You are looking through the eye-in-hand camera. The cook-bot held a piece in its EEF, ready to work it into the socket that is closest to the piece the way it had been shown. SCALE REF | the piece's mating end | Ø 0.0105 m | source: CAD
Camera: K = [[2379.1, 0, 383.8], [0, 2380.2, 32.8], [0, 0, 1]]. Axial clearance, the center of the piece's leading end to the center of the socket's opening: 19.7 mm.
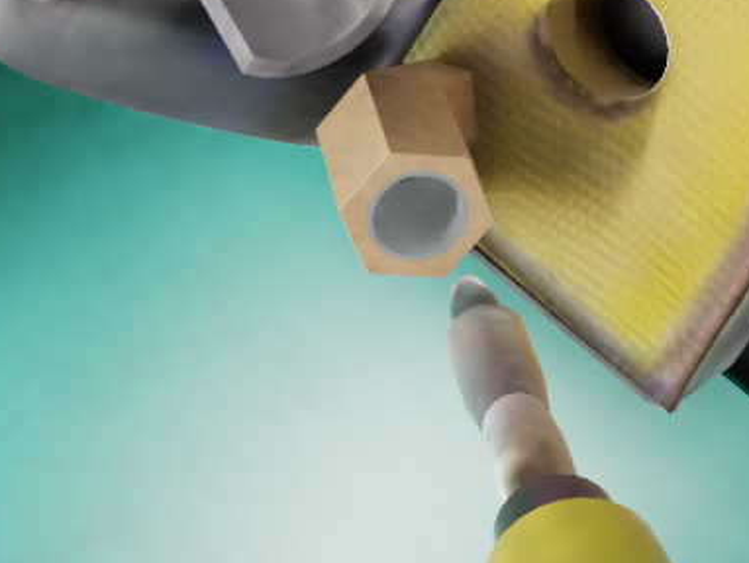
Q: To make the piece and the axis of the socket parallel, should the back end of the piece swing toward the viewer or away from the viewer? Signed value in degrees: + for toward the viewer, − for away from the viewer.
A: -5.3
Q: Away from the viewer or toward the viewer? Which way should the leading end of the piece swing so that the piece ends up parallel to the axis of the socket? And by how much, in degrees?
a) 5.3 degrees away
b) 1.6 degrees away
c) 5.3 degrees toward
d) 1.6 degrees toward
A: c
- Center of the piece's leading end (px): [465, 283]
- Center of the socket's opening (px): [417, 216]
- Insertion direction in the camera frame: [-0.15, -0.43, 0.89]
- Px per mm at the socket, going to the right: 7.2
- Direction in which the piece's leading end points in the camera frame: [-0.13, -0.35, 0.93]
